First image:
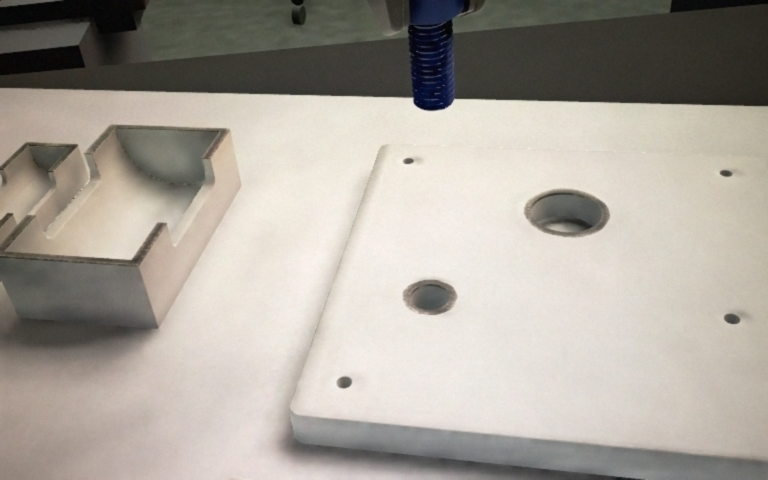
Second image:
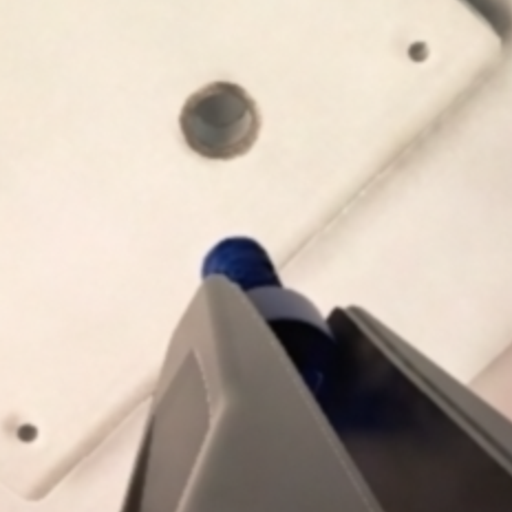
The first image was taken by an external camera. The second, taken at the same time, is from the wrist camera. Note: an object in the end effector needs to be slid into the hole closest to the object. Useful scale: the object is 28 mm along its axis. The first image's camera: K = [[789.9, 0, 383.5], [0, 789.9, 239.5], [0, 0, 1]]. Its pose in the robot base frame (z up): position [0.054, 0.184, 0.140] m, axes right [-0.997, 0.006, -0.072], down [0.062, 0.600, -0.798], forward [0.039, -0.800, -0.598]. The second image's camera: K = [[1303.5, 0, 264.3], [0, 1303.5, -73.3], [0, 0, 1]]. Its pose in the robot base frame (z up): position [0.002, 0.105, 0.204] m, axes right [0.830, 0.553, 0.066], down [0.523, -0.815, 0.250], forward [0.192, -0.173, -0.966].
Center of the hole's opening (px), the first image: (429, 296)
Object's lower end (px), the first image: (434, 100)
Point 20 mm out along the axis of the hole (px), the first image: (426, 228)
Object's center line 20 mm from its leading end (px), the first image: (428, 6)
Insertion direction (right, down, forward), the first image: [0.07, 0.80, 0.60]
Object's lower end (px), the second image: (235, 268)
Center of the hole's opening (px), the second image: (220, 121)
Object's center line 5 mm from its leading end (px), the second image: (242, 285)
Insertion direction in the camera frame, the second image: [-0.07, -0.25, 0.97]
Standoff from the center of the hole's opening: 53.4 mm
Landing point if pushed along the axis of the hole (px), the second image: (219, 93)
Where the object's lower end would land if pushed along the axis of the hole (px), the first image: (442, 306)
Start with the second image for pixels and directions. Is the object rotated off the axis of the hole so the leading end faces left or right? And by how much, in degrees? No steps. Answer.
Left, 6.8°
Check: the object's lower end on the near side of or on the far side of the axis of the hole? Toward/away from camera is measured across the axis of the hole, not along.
Near side
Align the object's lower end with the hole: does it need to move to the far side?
Yes
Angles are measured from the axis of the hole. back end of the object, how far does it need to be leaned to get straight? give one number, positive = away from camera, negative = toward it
+6.7°
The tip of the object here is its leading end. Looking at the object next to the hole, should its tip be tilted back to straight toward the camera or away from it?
Its tip should be tilted back toward the camera.
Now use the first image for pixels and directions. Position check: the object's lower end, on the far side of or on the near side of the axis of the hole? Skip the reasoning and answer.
Near side
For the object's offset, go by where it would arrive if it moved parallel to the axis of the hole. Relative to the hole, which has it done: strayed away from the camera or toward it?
toward
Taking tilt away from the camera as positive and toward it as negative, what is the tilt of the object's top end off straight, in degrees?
-9.5°
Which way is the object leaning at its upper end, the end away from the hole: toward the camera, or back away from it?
Toward the camera
